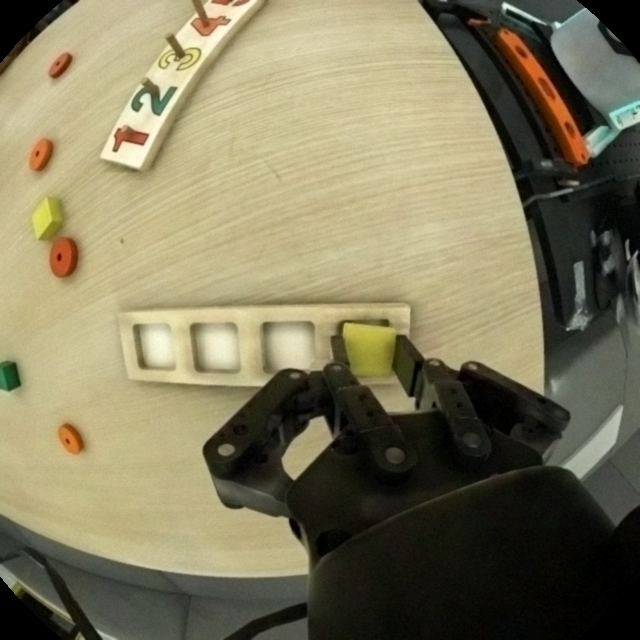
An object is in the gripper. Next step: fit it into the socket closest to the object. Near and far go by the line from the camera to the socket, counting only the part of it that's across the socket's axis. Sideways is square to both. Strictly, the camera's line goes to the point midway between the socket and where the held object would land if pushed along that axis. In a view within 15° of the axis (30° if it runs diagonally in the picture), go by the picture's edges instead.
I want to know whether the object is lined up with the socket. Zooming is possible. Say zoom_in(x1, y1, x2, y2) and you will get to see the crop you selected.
zoom_in(310, 290, 420, 400)
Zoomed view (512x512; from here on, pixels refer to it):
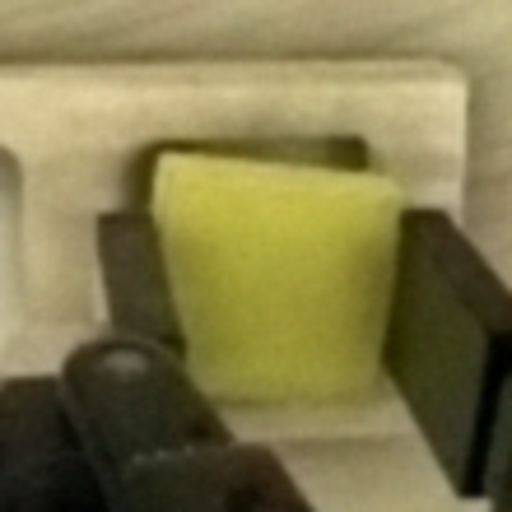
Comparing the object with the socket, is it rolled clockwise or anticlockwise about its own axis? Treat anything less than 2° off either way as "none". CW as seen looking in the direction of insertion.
clockwise
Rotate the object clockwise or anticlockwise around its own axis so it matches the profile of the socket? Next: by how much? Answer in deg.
8° anticlockwise
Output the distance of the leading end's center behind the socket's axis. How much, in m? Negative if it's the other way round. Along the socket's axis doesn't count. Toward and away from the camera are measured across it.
-0.002
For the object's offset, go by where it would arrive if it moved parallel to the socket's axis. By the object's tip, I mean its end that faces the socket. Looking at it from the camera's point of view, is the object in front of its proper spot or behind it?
front
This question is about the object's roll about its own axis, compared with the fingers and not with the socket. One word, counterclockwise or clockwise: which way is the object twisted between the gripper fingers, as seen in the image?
clockwise
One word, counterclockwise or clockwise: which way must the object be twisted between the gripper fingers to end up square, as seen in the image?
counterclockwise
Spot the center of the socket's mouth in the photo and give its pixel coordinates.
(258, 264)
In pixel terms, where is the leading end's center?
(258, 268)
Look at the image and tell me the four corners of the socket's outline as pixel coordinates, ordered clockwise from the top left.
(132, 139), (385, 135), (374, 379), (132, 388)
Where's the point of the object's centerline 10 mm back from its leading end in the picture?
(274, 293)
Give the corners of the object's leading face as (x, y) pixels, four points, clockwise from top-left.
(158, 149), (389, 174), (349, 378), (126, 360)
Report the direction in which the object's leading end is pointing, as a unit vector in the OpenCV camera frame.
[-0.05, -0.22, 0.97]
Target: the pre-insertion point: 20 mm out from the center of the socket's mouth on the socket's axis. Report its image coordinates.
(284, 306)
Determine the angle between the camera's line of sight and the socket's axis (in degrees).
18
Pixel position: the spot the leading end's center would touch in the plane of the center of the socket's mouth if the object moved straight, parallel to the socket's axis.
(248, 252)
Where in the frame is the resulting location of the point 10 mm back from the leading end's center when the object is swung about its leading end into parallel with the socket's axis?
(271, 289)
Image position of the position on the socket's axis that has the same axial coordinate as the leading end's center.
(269, 281)
